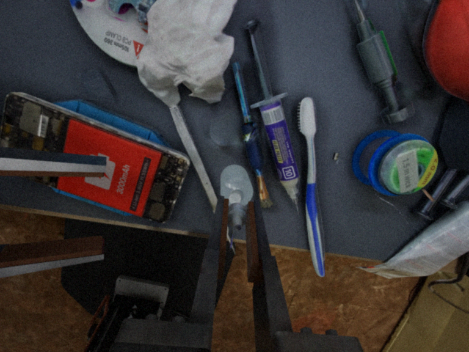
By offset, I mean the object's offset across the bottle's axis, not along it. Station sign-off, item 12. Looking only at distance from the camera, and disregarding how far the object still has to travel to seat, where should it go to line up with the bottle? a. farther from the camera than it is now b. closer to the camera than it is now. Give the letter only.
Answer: a
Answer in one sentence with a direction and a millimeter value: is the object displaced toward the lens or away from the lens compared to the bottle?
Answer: It is displaced 3.3 mm toward the lens.
